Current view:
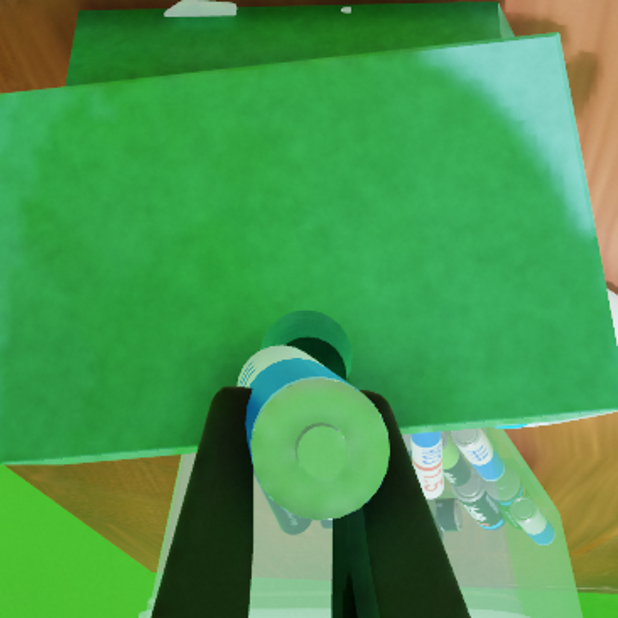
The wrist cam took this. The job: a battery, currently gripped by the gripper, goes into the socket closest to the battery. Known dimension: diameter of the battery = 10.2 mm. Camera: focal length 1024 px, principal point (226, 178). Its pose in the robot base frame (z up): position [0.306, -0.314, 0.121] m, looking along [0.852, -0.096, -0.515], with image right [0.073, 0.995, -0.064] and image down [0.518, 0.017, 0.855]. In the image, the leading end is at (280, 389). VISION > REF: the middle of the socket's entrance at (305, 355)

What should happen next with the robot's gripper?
Tilt the battery's tail end 6° left and 10° up in the image, pivoting on its leading end. Shift the battery 3 mm right and 4 mm up in the image. Then slide it straight in.
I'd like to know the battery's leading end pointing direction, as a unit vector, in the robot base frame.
[0.90, -0.11, -0.42]
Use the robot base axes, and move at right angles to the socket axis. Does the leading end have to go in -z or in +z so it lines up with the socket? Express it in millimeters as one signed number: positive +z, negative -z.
-4
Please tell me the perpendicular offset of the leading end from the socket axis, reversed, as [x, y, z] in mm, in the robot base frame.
[-1.1, 2.8, -4.0]
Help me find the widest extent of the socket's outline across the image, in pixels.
94 px
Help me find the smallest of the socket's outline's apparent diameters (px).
92 px
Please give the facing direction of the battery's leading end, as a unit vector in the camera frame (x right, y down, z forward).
[-0.01, 0.10, 0.99]
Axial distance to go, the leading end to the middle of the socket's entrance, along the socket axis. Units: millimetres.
Unclear when looking along the axis: probably 0 to 11 mm. A side view would help.
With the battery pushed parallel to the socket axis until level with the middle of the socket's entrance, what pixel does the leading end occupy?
(281, 390)
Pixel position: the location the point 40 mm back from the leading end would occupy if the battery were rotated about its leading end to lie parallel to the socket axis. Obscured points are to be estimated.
(262, 354)
